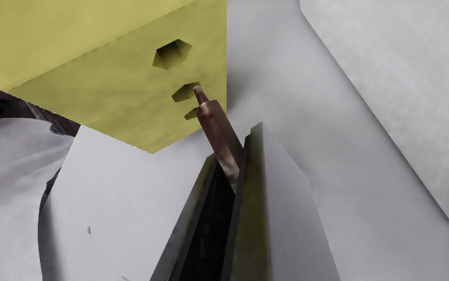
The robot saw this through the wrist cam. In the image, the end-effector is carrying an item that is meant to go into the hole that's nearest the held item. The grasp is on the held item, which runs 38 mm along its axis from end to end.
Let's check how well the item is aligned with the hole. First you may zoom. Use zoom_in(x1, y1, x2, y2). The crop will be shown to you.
zoom_in(130, 50, 270, 190)
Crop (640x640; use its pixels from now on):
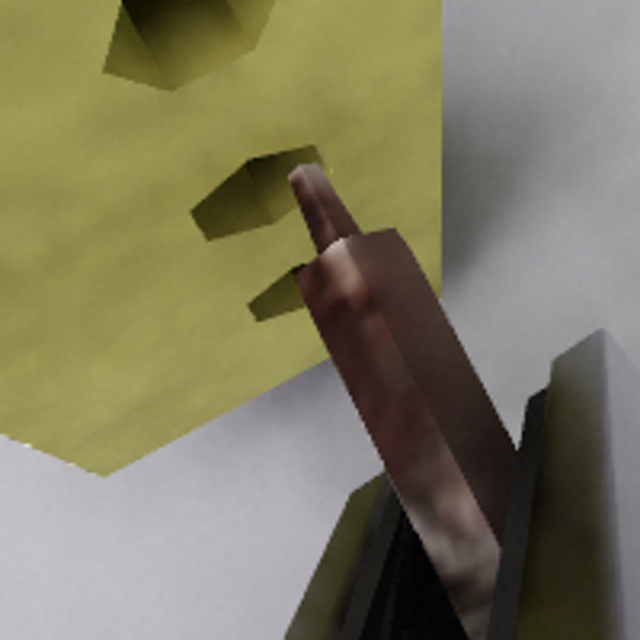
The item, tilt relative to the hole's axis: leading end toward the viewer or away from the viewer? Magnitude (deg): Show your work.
If it were straight, the item would be seen about 66° from end-on
It's seen about 61° from end-on
Its tail end leans 66 - 61 = 5° toward the viewer, so its leading end points away from the viewer
=> Away, 5 deg
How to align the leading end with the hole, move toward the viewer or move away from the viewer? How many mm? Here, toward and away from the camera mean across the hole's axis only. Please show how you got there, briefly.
Leading end at (303, 173), hole at (263, 193)
Gap along the axis ≈ 1.9 mm
Pushed straight in, it lands at (290, 149)
Its miss has a component of 25.2 px toward the viewer
Scale that way ≈ 6.52 px/mm
Offset = 25.2 / 6.52 = 3.9 mm
=> Away, 3.9 mm
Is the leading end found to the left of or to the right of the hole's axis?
Right
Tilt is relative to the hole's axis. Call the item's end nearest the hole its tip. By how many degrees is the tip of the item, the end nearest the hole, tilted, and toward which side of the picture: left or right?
2° to the right
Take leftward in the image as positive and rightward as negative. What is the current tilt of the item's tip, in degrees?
-2°
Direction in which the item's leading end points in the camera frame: [-0.44, -0.86, 0.25]
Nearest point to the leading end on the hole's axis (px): (276, 216)
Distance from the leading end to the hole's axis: 4.9 mm
